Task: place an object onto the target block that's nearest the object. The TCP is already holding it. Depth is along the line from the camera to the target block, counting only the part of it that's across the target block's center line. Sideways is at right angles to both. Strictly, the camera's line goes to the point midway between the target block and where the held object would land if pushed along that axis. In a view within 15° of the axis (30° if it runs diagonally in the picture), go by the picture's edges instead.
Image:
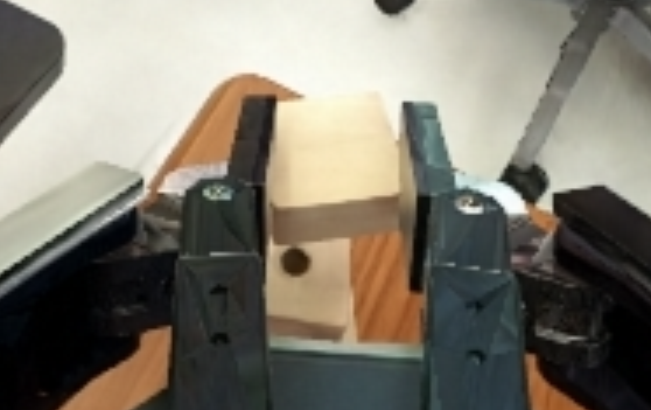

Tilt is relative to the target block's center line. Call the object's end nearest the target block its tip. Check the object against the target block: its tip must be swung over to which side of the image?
Left

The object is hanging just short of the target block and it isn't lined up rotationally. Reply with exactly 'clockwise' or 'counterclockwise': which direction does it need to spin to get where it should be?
clockwise

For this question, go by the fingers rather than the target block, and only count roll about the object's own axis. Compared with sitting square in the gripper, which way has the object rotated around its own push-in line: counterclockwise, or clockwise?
It has rotated counterclockwise, by 12 degrees.

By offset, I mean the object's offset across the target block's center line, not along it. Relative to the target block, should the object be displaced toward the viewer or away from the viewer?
Toward the viewer

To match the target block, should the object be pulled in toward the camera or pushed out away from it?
Pulled in
